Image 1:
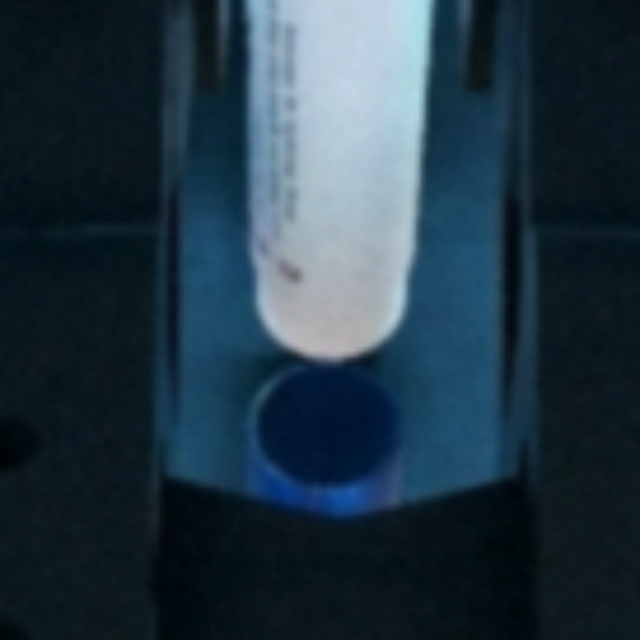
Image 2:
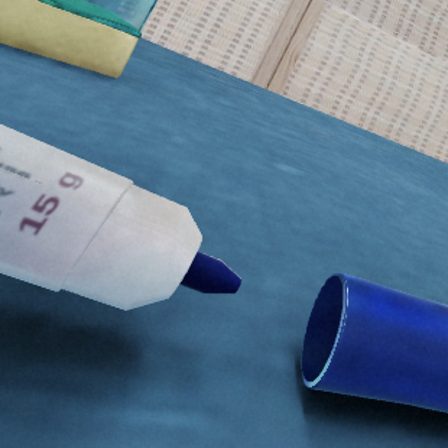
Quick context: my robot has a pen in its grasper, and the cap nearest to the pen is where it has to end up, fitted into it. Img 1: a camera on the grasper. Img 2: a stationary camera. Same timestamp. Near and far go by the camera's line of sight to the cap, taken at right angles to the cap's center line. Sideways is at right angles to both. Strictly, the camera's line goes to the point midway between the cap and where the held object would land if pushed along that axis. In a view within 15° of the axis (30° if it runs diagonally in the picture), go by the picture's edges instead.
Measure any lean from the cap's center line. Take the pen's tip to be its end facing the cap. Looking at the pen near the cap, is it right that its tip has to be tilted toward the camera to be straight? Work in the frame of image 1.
Yes
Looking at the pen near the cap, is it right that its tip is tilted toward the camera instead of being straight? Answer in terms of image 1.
No
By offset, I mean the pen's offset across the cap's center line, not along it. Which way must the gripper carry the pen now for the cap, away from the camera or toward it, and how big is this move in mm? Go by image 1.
Away from the camera, 2.4 mm.
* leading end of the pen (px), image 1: (329, 358)
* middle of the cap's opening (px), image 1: (326, 424)
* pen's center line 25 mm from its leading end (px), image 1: (333, 217)
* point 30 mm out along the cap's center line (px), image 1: (332, 238)
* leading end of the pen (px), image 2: (238, 286)
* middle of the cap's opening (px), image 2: (322, 325)
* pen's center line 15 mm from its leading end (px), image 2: (136, 247)
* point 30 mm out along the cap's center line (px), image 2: (118, 275)
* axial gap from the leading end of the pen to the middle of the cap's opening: 14.7 mm
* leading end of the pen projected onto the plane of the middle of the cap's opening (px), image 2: (328, 309)
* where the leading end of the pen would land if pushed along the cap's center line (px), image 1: (326, 445)
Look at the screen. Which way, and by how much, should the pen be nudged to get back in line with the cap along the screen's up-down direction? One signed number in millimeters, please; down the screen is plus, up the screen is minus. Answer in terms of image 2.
+2.1 mm
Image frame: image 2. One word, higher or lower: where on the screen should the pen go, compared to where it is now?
lower
